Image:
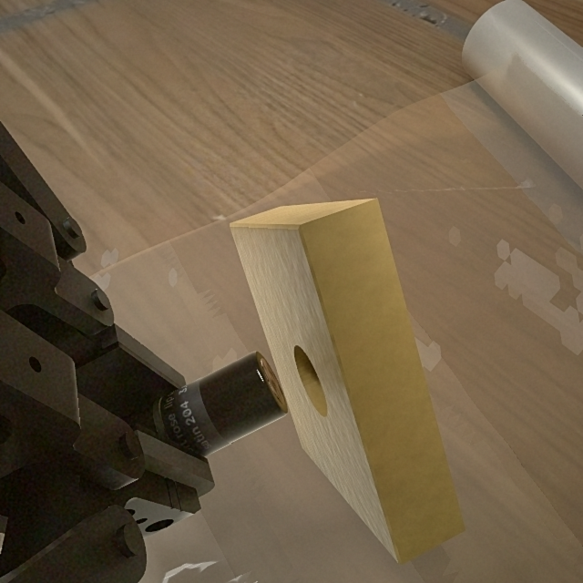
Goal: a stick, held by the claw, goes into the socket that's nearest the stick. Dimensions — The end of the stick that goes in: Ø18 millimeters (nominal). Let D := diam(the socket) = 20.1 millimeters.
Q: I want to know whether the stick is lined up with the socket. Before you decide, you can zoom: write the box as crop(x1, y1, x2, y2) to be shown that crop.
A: crop(120, 280, 360, 520)
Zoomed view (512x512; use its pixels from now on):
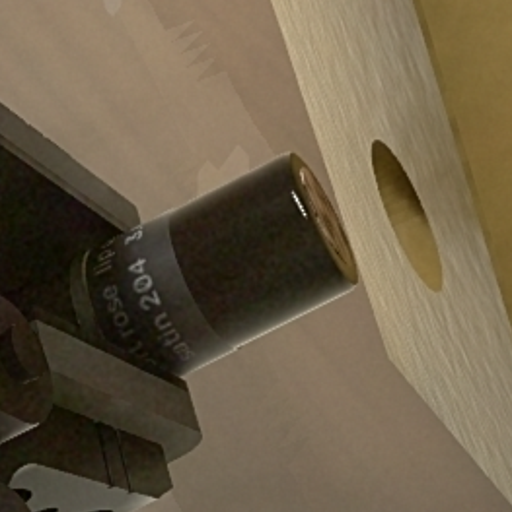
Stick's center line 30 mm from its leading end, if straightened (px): (83, 317)

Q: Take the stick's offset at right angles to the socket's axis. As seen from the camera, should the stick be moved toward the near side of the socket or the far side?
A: far

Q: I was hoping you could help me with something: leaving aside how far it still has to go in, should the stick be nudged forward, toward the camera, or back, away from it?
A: back
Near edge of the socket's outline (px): (423, 209)

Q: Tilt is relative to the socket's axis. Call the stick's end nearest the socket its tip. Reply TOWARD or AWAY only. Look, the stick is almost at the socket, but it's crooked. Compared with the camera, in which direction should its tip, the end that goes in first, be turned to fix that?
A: AWAY

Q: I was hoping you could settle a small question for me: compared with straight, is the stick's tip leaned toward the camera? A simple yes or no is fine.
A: Yes
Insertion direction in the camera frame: [0.91, -0.34, 0.25]
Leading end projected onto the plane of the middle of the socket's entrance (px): (400, 185)
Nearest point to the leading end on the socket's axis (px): (334, 245)
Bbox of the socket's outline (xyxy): [370, 139, 442, 292]
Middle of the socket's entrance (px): (405, 215)
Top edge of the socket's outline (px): (374, 140)
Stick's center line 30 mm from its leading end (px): (106, 327)
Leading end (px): (327, 216)
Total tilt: 19.1°
